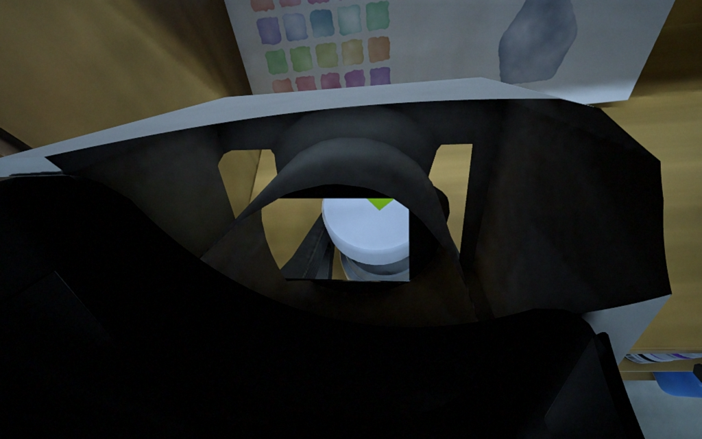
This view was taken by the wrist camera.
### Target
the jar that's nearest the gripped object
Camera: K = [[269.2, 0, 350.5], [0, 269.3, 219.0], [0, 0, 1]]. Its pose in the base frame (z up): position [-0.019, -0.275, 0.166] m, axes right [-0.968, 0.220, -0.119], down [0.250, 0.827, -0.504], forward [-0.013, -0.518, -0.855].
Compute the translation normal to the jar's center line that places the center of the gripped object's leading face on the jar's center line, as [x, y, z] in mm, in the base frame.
[-1.6, 5.3, 0.0]

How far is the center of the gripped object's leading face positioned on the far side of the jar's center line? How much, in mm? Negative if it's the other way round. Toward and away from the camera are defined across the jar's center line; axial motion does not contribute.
5

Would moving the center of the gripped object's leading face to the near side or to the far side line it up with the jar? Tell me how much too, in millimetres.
Near side, 5 mm

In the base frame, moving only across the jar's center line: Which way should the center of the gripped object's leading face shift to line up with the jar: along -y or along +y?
+y

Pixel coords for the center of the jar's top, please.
[384, 236]

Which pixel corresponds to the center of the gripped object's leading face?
[377, 216]

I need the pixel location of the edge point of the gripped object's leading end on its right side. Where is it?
[429, 214]

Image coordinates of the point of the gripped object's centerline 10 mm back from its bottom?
[376, 205]

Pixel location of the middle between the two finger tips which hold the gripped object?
[377, 217]

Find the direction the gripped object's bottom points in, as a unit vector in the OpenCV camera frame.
[0.12, 0.48, 0.87]

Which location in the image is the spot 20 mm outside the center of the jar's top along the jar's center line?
[383, 215]

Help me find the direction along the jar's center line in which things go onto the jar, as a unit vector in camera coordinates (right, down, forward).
[0.12, 0.50, 0.86]

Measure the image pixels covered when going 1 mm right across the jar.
2.1

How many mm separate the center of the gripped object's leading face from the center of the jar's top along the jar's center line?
11 mm

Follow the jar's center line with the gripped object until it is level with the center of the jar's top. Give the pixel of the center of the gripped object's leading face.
[377, 228]

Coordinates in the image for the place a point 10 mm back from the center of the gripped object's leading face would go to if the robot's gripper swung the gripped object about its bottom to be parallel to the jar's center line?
[376, 204]

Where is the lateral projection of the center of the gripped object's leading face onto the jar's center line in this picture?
[383, 225]

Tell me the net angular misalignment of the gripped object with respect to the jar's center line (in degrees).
2 degrees
